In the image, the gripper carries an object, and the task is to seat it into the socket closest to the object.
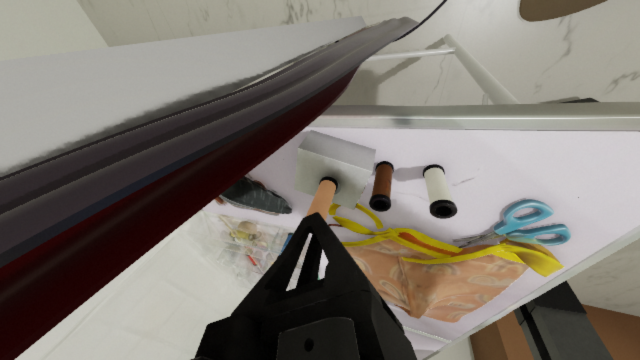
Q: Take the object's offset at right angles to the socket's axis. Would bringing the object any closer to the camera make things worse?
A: Yes
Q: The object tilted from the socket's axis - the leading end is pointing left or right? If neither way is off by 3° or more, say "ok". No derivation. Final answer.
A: ok
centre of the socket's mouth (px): [329, 186]
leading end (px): [329, 183]
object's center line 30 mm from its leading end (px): [320, 205]
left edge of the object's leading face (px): [320, 179]
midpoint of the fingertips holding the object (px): [316, 222]
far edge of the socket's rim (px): [326, 193]
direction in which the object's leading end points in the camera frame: [0.28, -0.64, 0.71]
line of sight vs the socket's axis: 46°
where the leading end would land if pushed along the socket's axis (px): [329, 182]
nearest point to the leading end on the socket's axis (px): [329, 186]
